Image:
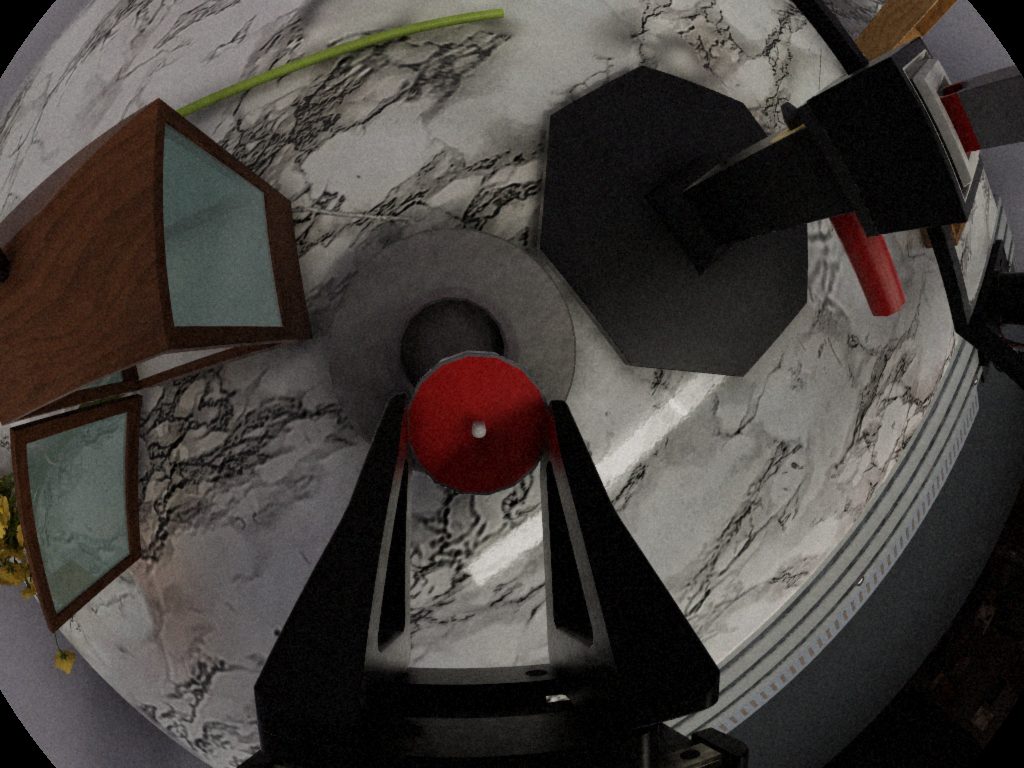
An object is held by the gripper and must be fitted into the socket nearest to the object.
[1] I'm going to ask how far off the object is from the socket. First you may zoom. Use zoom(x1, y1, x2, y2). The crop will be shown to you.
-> zoom(270, 230, 630, 590)
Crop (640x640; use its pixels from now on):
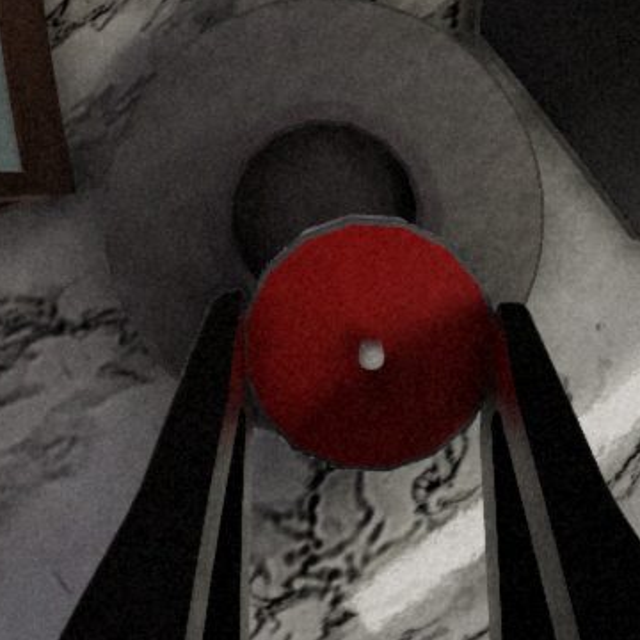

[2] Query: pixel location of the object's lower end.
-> [367, 331]

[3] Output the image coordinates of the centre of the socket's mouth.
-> [323, 220]

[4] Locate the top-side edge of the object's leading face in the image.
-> [365, 212]

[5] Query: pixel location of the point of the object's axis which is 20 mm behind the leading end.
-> [371, 359]

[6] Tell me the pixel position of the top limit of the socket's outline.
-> [322, 118]

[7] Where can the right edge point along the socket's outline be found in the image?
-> [424, 219]

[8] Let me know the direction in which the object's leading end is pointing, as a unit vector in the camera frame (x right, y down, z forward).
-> [-0.12, -0.12, 0.99]

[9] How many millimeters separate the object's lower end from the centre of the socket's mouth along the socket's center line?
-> Can't tell exactly from nearly end-on: roughly 20 to 36 mm. A side view would settle it.

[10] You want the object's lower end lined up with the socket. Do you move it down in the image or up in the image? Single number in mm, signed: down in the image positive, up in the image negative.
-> -16.9

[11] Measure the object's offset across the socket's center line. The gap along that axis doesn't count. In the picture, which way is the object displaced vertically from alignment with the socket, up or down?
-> Down

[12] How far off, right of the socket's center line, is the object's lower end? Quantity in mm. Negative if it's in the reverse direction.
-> 7.1

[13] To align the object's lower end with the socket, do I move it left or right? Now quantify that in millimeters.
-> left, 7.1 mm
